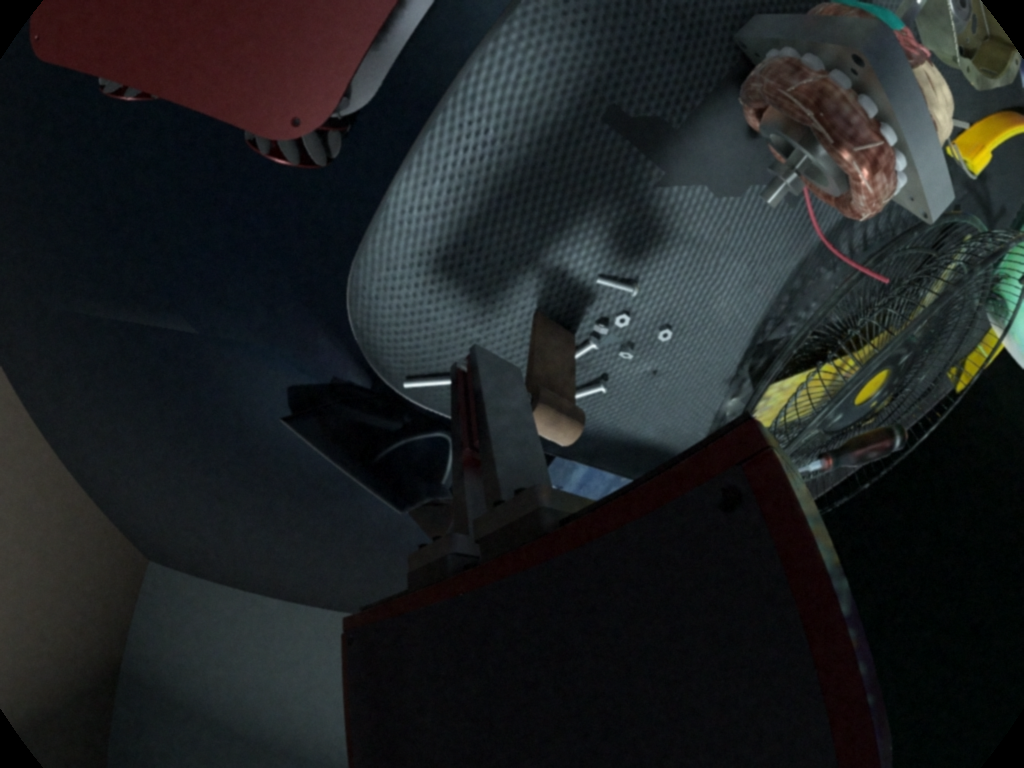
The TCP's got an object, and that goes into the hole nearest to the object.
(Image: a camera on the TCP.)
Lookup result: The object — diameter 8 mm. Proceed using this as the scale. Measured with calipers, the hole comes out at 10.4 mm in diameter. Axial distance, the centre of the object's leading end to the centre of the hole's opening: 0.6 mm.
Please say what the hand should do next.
Tilt the object's tail end 3 degrees down in the image and 4 degrees farther from the camera, pivoting on its leading end. Move the object 1.9 mm farther from the camera. Then push it straight in.

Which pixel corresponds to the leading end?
[527, 402]

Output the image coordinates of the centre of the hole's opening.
[525, 403]

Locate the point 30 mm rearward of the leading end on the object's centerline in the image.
[470, 368]

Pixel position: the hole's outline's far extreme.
[520, 400]

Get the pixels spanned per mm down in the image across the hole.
2.4

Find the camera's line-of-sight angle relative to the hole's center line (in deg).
60 degrees

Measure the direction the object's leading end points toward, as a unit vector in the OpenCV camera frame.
[0.73, 0.45, 0.51]

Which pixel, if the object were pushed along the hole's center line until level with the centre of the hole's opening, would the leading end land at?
[528, 402]
